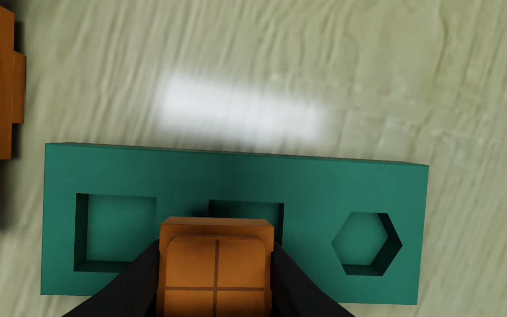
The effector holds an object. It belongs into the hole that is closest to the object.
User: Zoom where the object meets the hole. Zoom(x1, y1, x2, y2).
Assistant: zoom(110, 107, 320, 317)
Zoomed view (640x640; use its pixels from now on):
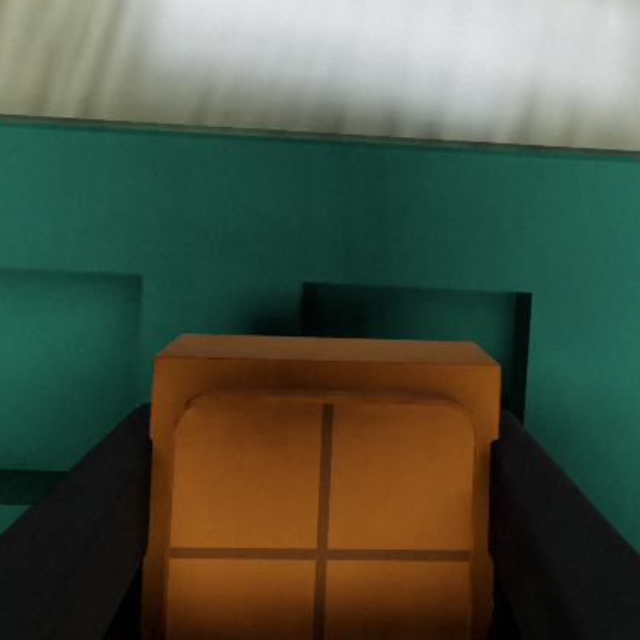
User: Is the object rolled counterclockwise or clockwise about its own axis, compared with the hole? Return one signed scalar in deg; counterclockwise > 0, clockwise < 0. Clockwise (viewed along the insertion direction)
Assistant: 1
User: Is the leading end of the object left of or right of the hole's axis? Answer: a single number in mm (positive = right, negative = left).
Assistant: -11.1
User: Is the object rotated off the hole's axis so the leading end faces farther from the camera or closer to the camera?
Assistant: Farther
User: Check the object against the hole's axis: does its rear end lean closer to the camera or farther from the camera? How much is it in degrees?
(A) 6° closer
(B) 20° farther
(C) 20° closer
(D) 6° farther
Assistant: A
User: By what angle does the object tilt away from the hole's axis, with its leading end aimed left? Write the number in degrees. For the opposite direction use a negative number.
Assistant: 2
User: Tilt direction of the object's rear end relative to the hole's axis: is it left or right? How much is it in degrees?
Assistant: 2° right
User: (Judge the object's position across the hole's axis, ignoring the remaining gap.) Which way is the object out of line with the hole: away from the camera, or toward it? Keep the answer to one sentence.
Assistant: It is out of line toward the camera.
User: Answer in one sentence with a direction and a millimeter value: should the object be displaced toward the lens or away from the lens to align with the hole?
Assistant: It should be displaced 2.1 mm away from the lens.
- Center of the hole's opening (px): [409, 403]
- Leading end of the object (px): [322, 487]
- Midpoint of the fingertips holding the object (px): [325, 452]
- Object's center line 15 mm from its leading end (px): [322, 525]
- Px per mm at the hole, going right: 7.1
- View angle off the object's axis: 13°
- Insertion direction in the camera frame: [-0.07, -0.06, 1.00]
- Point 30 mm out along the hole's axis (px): [423, 474]
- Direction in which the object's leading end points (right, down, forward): [-0.10, 0.05, 0.99]
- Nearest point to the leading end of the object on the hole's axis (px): [427, 498]
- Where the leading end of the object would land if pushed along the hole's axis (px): [329, 394]
